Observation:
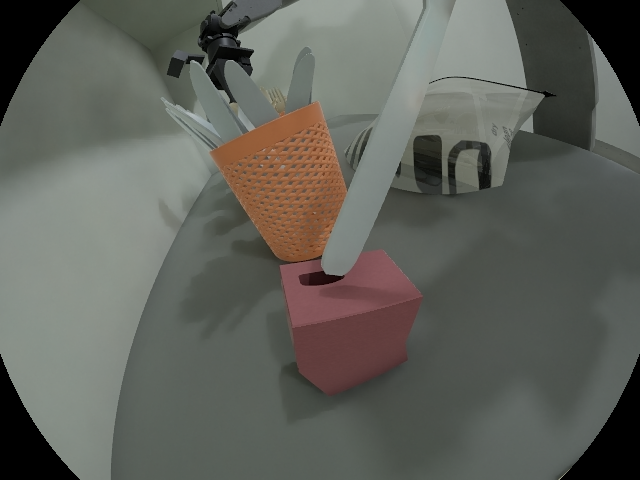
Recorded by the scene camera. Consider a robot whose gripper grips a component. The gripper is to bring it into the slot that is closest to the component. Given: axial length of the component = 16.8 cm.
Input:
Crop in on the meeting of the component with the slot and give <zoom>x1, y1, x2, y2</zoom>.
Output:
<zoom>260, 150, 450, 340</zoom>
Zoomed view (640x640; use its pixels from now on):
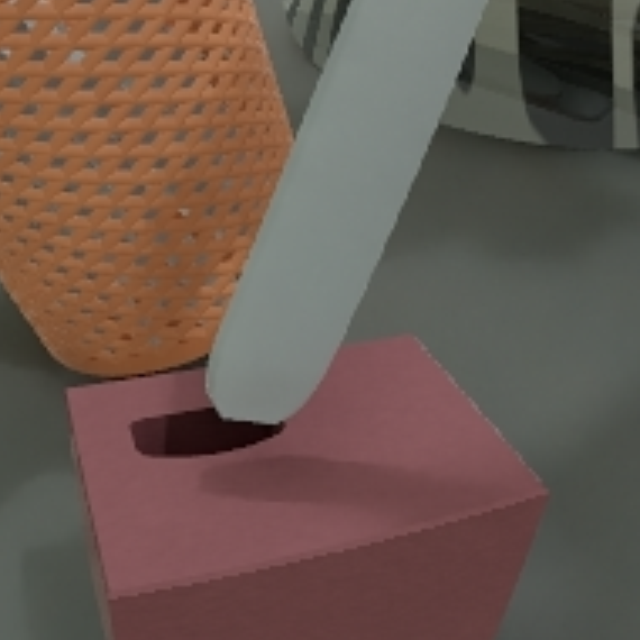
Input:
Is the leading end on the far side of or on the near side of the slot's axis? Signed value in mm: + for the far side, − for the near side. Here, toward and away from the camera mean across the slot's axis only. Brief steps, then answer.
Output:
Leading end at [246, 414], slot at [209, 430]
Gap along the axis ≈ 6.2 mm
Pushed straight in, it lands at [244, 462]
Its miss has a component of 31.6 px to the near side
Scale that way ≈ 6.26 px/mm
Offset = 31.6 / 6.26 = 5.0 mm
=> -5.0
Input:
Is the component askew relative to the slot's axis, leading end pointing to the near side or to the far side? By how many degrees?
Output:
near side, 5 degrees
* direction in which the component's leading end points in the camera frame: [-0.33, 0.85, 0.40]
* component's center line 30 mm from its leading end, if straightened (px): [253, 102]
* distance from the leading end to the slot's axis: 6.2 mm
